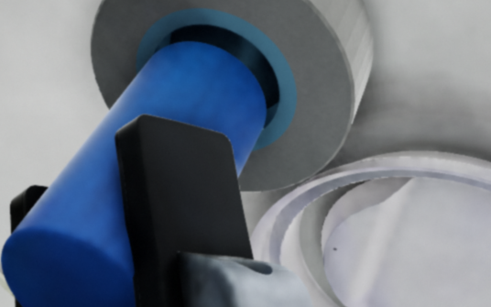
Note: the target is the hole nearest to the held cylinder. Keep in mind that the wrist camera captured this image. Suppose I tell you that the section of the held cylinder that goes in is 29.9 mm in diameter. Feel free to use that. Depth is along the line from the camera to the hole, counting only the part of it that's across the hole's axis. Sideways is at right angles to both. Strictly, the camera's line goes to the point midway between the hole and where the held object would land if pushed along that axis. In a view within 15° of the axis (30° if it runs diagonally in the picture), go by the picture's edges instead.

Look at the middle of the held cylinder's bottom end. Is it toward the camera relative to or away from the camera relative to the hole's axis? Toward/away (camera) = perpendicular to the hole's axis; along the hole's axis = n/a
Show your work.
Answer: Leading end at [203, 98], hole at [213, 85]
Gap along the axis ≈ 2.2 mm
Pushed straight in, it lands at [206, 93]
Its miss has a component of 10.4 px away from the camera
Scale that way ≈ 3.44 px/mm
Offset = 10.4 / 3.44 = 3.0 mm
So: away
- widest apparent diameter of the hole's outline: 136 px
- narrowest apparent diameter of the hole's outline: 106 px
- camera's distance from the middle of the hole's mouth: 16.2 cm
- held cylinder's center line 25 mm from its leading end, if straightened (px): [158, 166]
